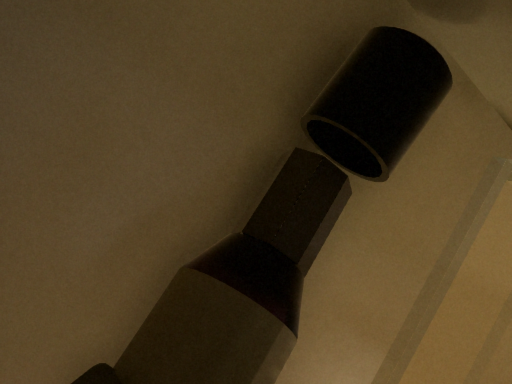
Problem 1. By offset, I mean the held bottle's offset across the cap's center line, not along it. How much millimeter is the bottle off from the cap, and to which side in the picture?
1.4 mm to the left
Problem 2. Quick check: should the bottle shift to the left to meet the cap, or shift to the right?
It should shift to the right.
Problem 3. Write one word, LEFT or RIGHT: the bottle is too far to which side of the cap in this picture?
LEFT
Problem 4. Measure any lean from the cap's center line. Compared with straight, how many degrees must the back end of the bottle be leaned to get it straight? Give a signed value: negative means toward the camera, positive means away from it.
+11°
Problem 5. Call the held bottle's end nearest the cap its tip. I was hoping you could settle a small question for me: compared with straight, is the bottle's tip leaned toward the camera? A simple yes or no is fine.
No
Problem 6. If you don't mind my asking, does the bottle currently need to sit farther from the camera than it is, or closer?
closer
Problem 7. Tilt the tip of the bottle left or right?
Right
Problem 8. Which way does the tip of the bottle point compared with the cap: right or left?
Left
